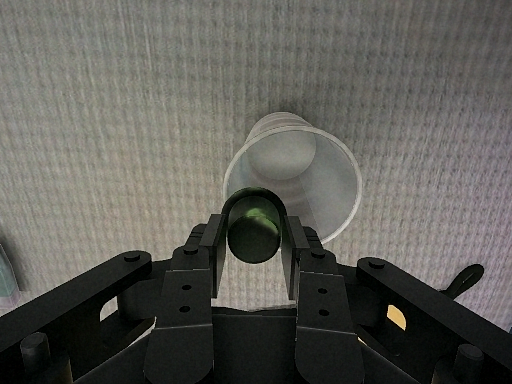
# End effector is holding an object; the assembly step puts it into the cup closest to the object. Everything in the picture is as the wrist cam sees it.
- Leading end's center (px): (254, 218)
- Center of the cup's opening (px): (292, 194)
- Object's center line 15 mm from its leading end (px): (254, 229)
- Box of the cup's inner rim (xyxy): [227, 131, 356, 249]
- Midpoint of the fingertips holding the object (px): (254, 239)
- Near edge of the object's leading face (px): (249, 186)
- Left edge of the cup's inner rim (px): (228, 202)
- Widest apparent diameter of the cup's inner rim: 130 px
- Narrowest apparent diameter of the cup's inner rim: 116 px
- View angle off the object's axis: 20°
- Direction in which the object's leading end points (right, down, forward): [-0.01, -0.26, 0.96]
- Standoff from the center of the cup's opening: 8 mm
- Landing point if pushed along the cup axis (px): (253, 211)
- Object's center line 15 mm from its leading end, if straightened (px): (254, 234)
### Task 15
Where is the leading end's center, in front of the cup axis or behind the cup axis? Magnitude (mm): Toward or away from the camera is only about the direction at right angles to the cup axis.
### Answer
7 mm behind
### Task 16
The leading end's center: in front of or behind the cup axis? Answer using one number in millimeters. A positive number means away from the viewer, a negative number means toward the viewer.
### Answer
7
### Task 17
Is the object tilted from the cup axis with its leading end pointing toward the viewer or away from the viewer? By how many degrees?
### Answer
10° away
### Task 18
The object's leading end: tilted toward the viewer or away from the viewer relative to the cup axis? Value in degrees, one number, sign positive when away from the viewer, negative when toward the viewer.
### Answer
10
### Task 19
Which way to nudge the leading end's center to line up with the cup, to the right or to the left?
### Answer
Right
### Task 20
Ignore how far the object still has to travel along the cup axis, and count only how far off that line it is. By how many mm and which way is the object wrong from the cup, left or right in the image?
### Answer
21 mm left
